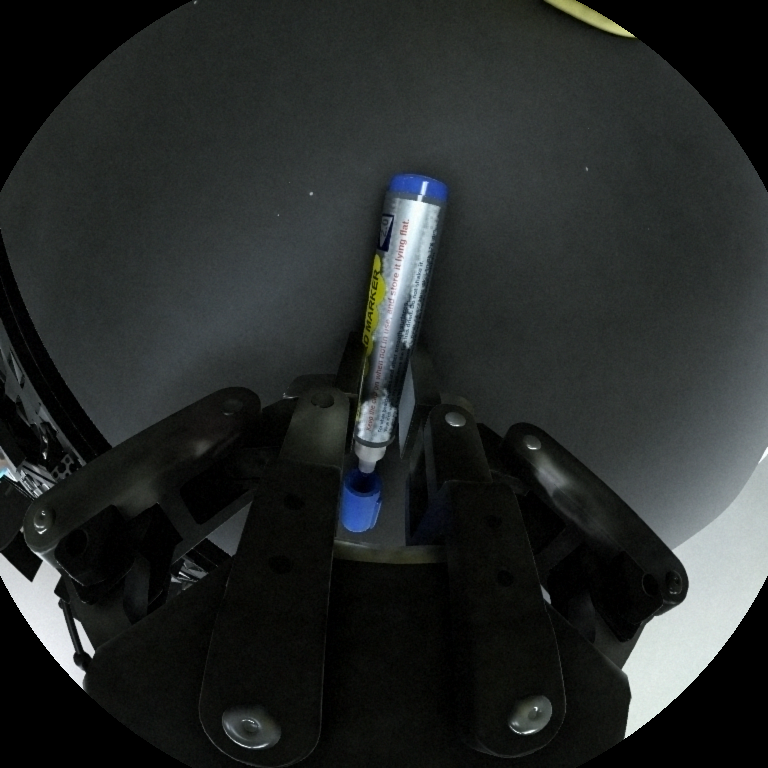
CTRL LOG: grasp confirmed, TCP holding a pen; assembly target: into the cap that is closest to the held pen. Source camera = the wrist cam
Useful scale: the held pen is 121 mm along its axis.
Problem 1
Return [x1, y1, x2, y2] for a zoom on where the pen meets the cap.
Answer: [320, 420, 420, 520]
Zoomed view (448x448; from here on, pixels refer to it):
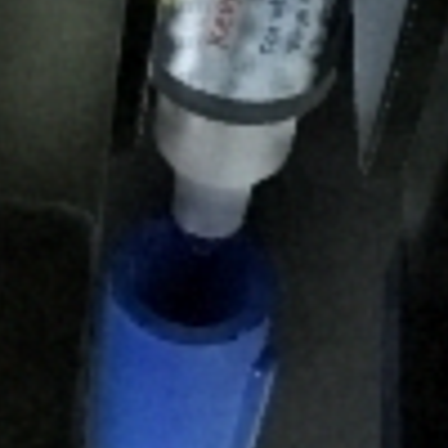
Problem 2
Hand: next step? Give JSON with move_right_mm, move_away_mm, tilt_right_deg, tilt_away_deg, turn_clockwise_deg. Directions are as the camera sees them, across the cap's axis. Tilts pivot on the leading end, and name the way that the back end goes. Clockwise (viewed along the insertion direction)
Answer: {"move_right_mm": -0.4, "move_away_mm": -2.0, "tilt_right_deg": 0, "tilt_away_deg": 0, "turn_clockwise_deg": 0}
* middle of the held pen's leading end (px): (201, 250)
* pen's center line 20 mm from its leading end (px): (225, 115)
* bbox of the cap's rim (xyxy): [129, 228, 255, 326]
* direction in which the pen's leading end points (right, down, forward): [-0.16, 0.83, 0.53]
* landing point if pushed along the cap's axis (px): (198, 262)
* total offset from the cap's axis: 2 mm
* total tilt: 1 degree
